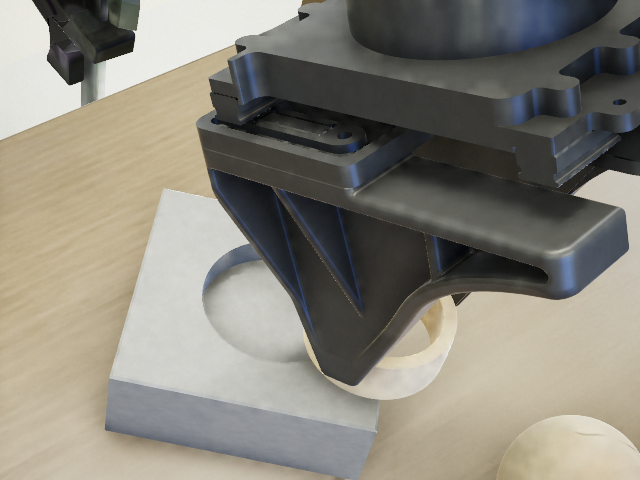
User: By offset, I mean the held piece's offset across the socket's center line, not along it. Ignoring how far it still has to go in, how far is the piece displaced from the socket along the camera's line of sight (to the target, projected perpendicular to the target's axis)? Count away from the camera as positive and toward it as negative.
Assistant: -4.9 mm

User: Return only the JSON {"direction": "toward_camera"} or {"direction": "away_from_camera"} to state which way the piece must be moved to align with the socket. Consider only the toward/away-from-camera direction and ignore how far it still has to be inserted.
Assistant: {"direction": "away_from_camera"}

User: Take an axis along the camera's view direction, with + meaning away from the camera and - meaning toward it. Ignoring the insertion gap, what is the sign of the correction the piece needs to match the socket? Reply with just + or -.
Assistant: +

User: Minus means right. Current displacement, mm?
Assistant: -29.2 mm
